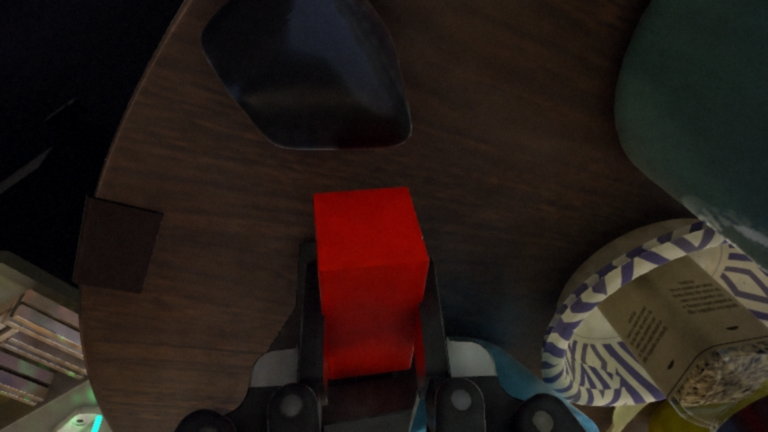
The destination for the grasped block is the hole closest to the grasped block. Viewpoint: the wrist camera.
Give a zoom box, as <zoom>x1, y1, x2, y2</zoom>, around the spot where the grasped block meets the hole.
<zoom>230, 162, 500, 432</zoom>
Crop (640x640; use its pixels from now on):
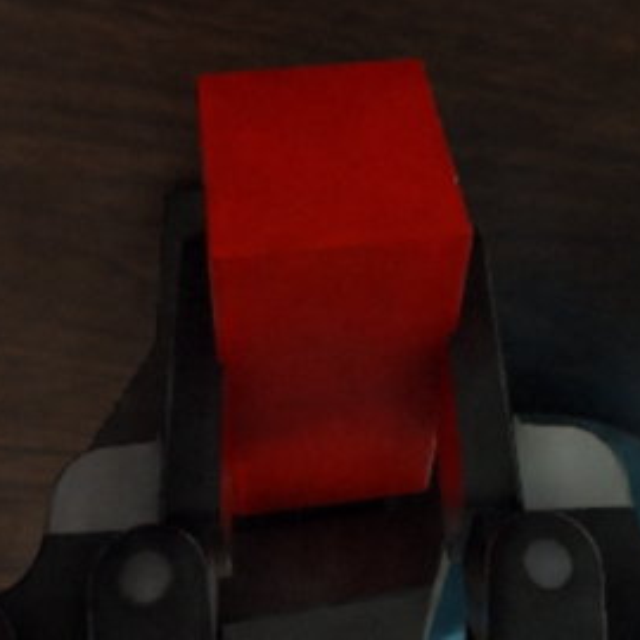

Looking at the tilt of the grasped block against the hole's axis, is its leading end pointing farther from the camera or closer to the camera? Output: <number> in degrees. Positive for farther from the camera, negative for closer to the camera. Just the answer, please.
6.2

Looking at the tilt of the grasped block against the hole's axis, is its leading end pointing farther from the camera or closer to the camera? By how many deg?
Farther, 6.2°

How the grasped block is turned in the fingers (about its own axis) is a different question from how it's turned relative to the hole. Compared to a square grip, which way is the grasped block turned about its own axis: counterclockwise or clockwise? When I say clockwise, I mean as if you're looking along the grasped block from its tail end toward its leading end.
Counterclockwise

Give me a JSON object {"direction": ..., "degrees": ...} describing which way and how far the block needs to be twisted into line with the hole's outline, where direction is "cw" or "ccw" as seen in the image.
{"direction": "ccw", "degrees": 1.7}

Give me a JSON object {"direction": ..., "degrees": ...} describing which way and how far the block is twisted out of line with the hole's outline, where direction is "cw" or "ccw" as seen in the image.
{"direction": "cw", "degrees": 1.7}

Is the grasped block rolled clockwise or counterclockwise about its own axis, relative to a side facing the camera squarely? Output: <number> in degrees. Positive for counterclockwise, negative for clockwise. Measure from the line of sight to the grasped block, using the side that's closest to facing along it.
8.7

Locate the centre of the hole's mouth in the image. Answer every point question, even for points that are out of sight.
(289, 435)

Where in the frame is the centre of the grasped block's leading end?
(319, 416)

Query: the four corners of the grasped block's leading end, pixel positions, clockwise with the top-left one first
(219, 346), (393, 327), (428, 493), (232, 519)

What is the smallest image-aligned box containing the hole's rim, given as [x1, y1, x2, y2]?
[187, 348, 402, 537]

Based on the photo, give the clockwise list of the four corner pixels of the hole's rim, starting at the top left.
(187, 369), (363, 348), (402, 507), (201, 537)

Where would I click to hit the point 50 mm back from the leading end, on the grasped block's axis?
(324, 200)

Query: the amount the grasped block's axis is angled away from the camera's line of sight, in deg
30.2°

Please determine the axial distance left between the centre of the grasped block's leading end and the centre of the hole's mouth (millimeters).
5.0 mm

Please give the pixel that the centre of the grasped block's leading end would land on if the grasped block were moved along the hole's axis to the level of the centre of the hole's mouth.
(318, 436)
